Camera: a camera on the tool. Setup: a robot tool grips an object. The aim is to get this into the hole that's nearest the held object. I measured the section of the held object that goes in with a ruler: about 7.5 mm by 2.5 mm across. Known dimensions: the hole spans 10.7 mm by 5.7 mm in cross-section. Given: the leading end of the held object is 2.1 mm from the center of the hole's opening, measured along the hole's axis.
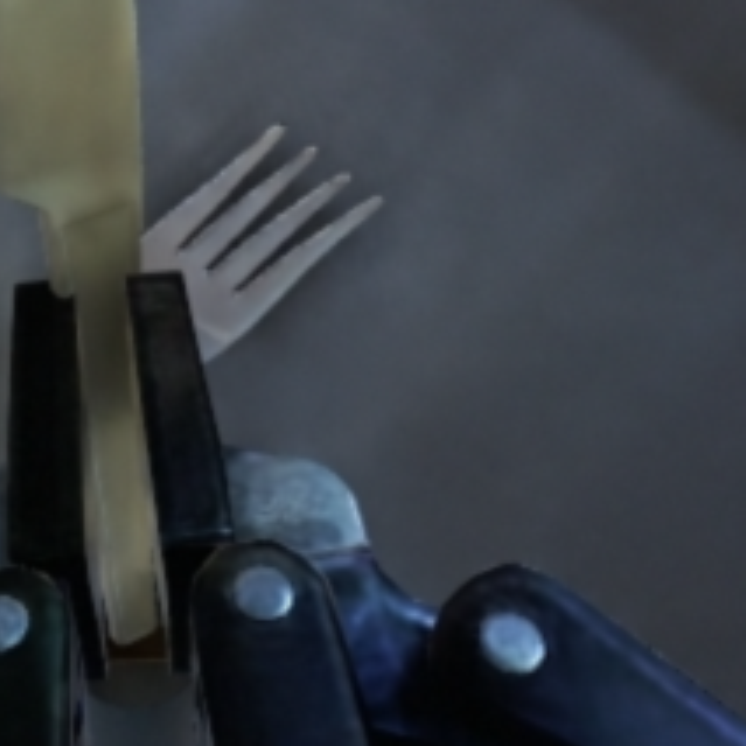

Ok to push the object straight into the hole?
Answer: Not yet. Turn the object 26° clockwise, as seen from its back end. Then guide it straight in.
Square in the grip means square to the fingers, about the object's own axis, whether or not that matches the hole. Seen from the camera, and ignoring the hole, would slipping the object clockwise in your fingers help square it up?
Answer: Yes
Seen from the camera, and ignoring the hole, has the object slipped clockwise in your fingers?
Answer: No
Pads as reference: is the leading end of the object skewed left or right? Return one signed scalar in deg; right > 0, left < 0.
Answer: 0
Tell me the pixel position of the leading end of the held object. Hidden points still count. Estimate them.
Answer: [133, 634]
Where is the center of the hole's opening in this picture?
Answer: [133, 642]
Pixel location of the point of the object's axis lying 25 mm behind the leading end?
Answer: [125, 537]
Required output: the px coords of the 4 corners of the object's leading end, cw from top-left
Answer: [110, 637], [150, 617], [157, 630], [117, 651]
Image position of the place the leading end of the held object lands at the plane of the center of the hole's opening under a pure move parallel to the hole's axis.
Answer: [134, 641]
